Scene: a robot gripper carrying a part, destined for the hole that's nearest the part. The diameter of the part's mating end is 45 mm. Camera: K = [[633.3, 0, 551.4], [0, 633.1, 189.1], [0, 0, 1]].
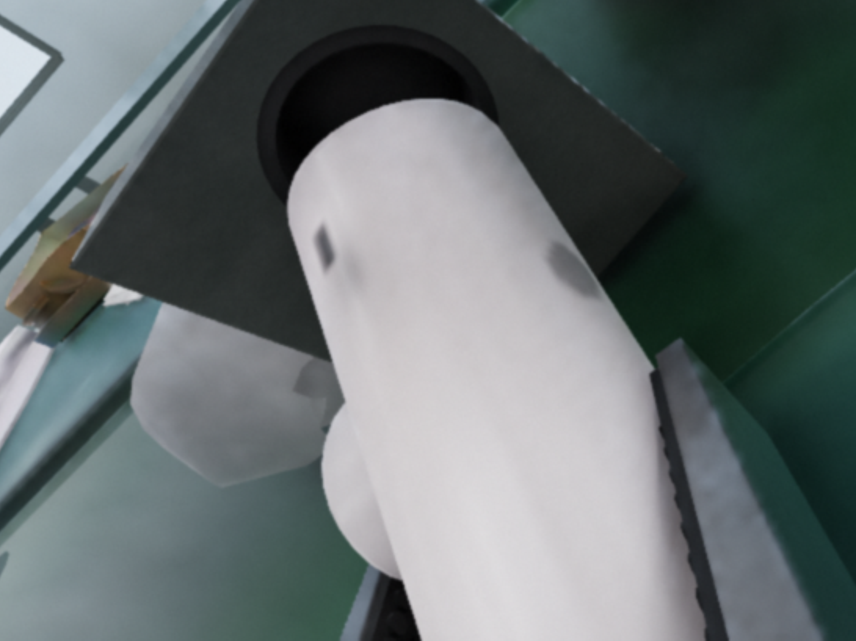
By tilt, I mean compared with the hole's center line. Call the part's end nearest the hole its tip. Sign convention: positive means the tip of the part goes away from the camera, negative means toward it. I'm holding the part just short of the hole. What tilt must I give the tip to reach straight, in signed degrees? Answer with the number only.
21
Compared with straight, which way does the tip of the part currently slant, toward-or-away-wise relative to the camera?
Toward the camera
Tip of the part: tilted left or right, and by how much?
Left by 7°
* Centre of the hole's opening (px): [385, 142]
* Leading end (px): [400, 179]
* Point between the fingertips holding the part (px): [560, 502]
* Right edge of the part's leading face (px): [498, 143]
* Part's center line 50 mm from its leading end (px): [503, 395]
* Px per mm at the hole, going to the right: 4.5
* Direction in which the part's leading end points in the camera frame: [-0.46, -0.70, 0.55]
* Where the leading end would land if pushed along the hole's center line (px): [389, 142]
